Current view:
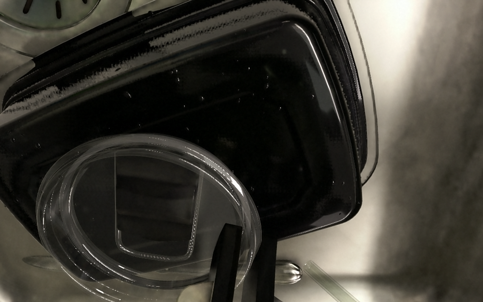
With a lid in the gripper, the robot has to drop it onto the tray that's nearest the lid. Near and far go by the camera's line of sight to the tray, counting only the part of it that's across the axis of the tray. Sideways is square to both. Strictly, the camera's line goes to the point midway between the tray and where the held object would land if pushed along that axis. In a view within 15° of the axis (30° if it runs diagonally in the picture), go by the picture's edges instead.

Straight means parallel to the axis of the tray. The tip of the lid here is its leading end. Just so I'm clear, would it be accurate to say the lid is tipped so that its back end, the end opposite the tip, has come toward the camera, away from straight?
Yes
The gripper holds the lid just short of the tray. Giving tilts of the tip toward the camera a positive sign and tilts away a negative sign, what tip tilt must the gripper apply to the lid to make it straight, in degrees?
+3.6°
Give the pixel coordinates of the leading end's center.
[159, 214]
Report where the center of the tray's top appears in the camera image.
[167, 188]
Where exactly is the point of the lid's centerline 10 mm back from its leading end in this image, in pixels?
[153, 229]
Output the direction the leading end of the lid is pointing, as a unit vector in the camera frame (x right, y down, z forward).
[0.03, -0.46, 0.89]
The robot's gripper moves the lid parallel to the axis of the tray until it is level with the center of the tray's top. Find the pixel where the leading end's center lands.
[169, 188]
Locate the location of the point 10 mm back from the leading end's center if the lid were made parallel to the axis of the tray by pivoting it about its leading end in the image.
[153, 230]
